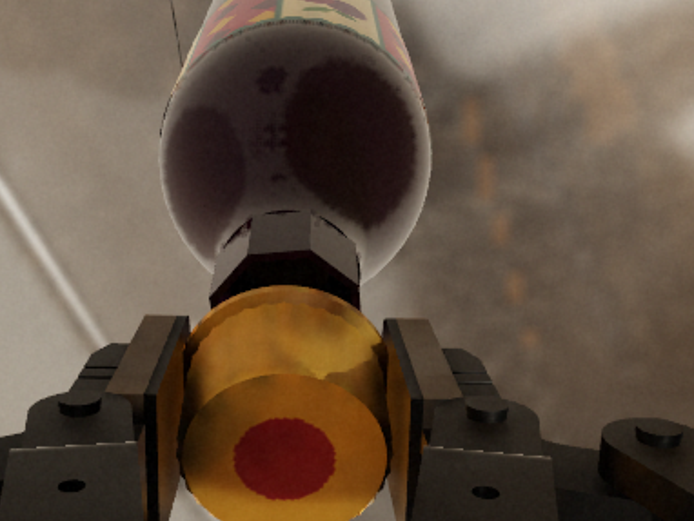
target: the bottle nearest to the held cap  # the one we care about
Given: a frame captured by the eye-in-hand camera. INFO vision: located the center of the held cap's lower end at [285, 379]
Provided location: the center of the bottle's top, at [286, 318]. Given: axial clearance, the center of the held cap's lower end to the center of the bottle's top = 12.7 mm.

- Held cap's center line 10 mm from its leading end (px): [284, 417]
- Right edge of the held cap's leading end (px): [391, 384]
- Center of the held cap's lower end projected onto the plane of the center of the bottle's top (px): [287, 338]
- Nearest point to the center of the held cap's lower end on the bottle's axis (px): [284, 359]
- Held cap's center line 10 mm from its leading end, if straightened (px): [283, 416]

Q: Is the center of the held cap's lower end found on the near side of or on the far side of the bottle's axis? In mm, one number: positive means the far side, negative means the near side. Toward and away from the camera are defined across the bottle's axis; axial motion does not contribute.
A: 3.7

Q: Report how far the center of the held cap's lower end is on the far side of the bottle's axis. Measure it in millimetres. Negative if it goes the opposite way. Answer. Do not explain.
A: 3.7
